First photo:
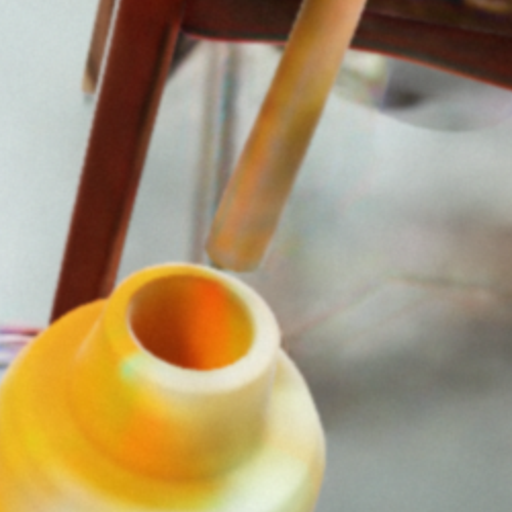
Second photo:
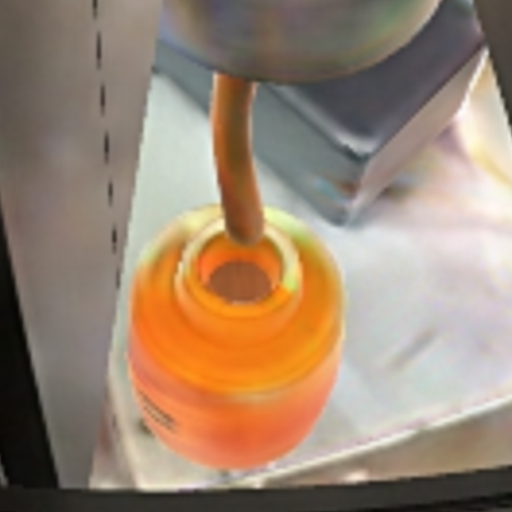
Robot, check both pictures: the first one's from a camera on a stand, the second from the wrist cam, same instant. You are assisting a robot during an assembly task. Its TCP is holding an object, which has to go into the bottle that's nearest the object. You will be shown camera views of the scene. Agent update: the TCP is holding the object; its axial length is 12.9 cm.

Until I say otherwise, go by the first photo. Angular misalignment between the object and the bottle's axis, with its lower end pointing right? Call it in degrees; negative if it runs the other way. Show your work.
Lower end at [233, 256]
30 mm back along its center line: [307, 50]
If it were straight, that would be at [299, 46]
The difference has a component of 8.2 px right
At about 10.33 px/mm, that's 8.2 / 10.33 = 0.8 mm
Its rear end leans asin(0.8 / 30) = 2° that way, so its lower end points left
Answer: -2
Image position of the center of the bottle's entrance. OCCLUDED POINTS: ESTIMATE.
[192, 322]
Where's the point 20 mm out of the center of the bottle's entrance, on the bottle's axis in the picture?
[229, 199]
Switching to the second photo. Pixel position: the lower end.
[244, 230]
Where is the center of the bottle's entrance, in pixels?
[241, 264]
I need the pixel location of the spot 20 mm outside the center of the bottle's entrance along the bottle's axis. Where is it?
[244, 227]
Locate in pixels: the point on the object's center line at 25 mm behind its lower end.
[250, 170]
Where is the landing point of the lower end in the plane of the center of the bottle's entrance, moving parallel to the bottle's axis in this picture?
[242, 253]
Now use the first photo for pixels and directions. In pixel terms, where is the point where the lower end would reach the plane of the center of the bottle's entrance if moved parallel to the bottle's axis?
[209, 331]
